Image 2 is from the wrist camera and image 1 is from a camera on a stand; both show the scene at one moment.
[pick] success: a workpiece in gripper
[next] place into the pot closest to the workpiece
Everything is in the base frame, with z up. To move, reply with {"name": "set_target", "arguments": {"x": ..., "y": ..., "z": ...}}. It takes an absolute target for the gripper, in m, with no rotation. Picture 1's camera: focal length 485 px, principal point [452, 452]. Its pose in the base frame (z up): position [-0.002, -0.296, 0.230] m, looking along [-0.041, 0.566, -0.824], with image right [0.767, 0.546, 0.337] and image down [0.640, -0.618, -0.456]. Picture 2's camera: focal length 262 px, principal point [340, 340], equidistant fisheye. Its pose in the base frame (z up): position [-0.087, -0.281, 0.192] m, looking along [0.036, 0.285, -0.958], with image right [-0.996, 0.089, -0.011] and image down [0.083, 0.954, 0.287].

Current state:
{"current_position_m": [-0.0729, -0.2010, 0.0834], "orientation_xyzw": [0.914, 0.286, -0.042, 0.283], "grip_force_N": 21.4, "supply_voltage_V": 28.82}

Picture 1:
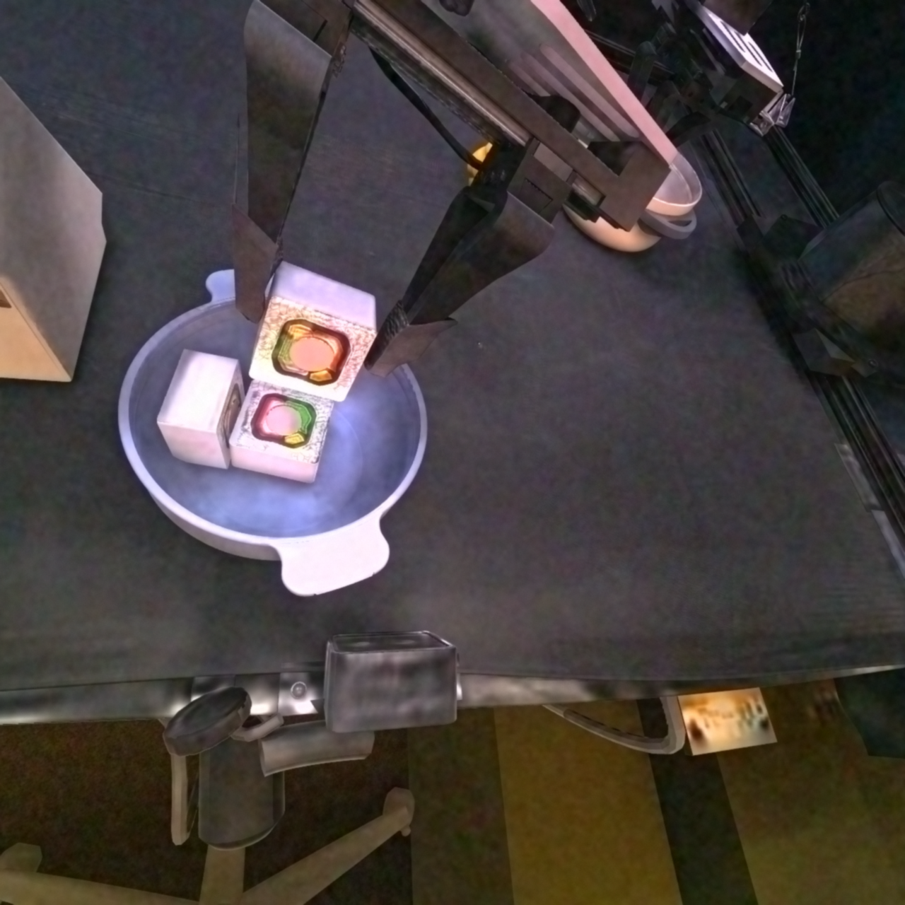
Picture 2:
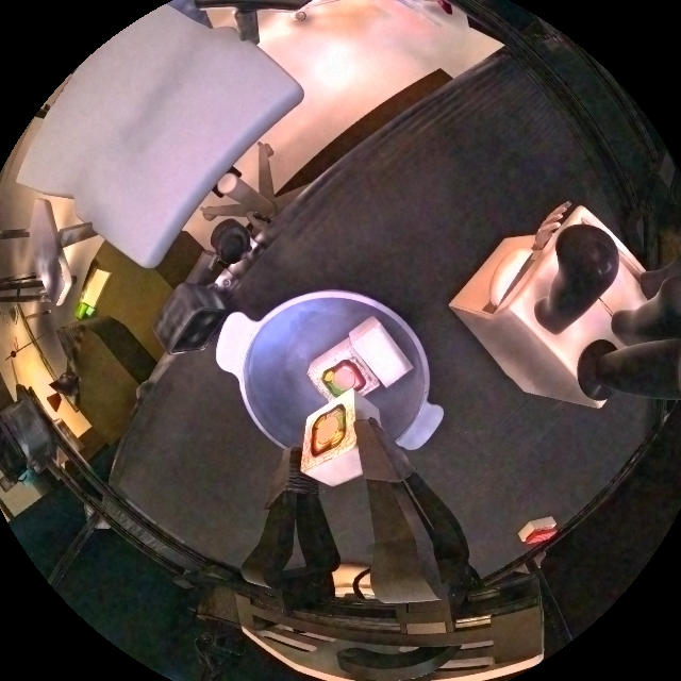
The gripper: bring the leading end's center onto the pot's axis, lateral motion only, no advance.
{"name": "set_target", "arguments": {"x": -0.0684, "y": -0.2097, "z": 0.0834}}
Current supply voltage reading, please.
28.82 V
